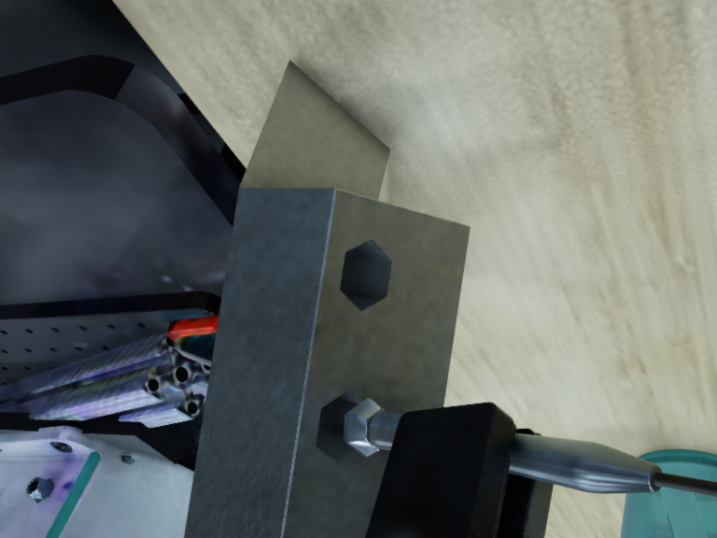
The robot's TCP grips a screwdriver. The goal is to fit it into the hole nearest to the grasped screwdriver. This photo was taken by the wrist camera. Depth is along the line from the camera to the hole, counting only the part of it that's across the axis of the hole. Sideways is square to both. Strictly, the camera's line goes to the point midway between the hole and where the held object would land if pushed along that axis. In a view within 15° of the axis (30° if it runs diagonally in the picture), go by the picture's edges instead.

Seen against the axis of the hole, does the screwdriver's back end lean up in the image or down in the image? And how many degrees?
6° up
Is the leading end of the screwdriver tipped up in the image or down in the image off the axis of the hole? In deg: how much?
6° down
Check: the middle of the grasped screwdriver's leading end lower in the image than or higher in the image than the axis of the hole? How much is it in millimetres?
1.2 mm higher
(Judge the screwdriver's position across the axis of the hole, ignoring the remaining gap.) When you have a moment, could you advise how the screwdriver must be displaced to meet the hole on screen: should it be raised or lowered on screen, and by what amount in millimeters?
Lowered, 1.2 mm
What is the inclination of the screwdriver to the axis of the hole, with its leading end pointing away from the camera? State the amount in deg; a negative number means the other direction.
+8
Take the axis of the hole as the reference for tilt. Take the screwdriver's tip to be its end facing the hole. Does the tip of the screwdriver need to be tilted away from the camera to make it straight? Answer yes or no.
no
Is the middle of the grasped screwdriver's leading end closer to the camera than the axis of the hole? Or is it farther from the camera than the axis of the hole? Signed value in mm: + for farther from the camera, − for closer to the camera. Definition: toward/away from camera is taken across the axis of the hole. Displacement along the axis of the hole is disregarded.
-2.6
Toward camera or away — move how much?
2.6 mm away from the camera.
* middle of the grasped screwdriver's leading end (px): (358, 425)
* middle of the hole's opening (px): (343, 426)
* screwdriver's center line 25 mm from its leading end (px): (440, 440)
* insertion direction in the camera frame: [-0.68, -0.09, 0.73]
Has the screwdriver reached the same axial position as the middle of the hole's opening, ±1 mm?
no
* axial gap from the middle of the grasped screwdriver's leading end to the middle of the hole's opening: 6.7 mm
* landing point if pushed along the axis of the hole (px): (337, 418)
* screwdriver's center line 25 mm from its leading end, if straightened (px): (448, 458)
